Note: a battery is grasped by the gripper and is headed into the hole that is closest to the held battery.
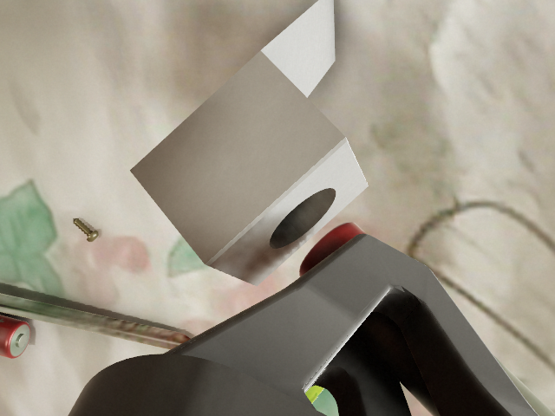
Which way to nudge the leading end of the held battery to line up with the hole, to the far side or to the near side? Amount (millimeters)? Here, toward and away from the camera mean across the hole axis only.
3.3 mm to the near side
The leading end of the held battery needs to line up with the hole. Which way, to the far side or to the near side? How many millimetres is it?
3.3 mm to the near side
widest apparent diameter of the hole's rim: 86 px
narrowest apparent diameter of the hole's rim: 26 px
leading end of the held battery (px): x=321, y=243
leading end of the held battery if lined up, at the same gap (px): x=320, y=238
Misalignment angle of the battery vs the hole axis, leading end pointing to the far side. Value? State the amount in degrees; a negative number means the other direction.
+1
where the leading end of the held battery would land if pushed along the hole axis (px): x=304, y=225
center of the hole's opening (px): x=303, y=219
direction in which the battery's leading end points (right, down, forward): [-0.66, -0.66, 0.36]
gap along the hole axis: 4.8 mm
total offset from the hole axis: 3.3 mm
